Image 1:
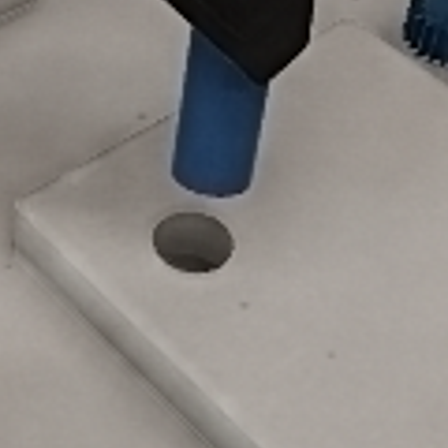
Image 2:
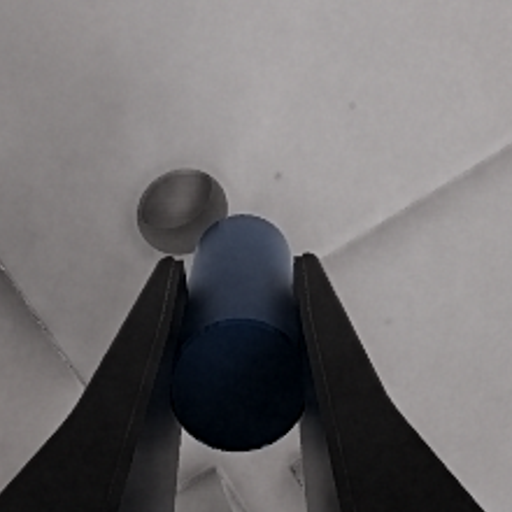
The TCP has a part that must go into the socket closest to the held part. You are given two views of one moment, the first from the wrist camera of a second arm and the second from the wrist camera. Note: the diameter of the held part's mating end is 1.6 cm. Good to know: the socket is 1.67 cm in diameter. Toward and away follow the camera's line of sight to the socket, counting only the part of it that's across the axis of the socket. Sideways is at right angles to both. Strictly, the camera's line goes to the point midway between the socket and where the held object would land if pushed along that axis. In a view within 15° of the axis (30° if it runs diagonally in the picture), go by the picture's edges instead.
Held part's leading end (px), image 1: (210, 177)
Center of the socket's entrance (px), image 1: (193, 241)
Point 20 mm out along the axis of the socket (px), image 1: (201, 174)
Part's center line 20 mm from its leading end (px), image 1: (225, 86)
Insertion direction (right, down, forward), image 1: [0.00, 0.76, 0.65]
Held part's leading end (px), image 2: (242, 260)
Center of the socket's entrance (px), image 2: (183, 212)
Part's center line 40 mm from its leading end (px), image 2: (240, 355)
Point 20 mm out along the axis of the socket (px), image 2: (206, 254)
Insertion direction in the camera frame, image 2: [-0.34, -0.25, 0.91]
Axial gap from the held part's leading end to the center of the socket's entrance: 24 mm
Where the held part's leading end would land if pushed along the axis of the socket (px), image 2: (210, 210)
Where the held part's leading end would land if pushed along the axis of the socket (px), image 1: (199, 259)
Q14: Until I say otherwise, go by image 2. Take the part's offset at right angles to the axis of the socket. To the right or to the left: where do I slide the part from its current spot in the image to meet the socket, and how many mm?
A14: To the left, 5 mm
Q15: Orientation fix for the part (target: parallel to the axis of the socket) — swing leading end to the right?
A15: No
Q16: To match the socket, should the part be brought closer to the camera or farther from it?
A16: Closer
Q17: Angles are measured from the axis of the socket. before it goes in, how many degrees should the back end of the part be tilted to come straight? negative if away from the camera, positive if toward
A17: -13°
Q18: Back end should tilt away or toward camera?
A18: away
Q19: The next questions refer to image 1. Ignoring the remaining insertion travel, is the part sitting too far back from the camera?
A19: No.
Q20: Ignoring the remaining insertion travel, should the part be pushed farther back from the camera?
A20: Yes.
